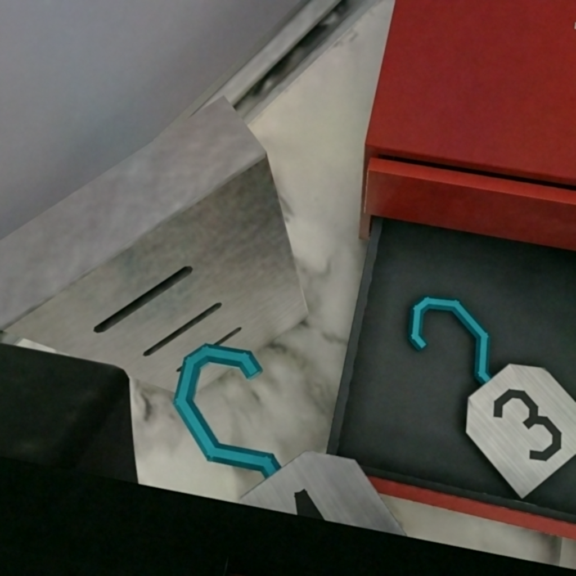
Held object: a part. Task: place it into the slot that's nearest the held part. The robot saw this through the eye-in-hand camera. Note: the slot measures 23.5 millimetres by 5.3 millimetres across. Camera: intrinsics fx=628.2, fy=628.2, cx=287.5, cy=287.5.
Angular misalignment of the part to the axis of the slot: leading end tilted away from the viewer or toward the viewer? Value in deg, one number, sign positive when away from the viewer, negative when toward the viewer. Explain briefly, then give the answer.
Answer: If it were straight, the part would be seen about 75° from end-on
It's seen about 72° from end-on
Its back end leans 75 - 72 = 3° toward the viewer, so its leading end points away from the viewer
Final answer: 3

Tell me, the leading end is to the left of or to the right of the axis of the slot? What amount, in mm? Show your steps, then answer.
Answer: Leading end at (195, 350), slot at (182, 329)
Gap along the axis ≈ 6.9 mm
Pushed straight in, it lands at (180, 328)
Its miss has a component of 1.1 px to the left
Scale that way ≈ 4.04 px/mm
Offset = 1.1 / 4.04 = 0.3 mm
Final answer: Left, 0.3 mm
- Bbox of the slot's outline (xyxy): [140, 300, 223, 357]
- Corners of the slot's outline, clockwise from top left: (140, 354), (219, 300), (223, 305), (147, 357)
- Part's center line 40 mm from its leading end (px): (285, 491)
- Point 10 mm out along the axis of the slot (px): (203, 361)
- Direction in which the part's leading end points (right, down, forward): [-0.56, -0.77, 0.30]
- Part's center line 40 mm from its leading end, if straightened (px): (285, 491)
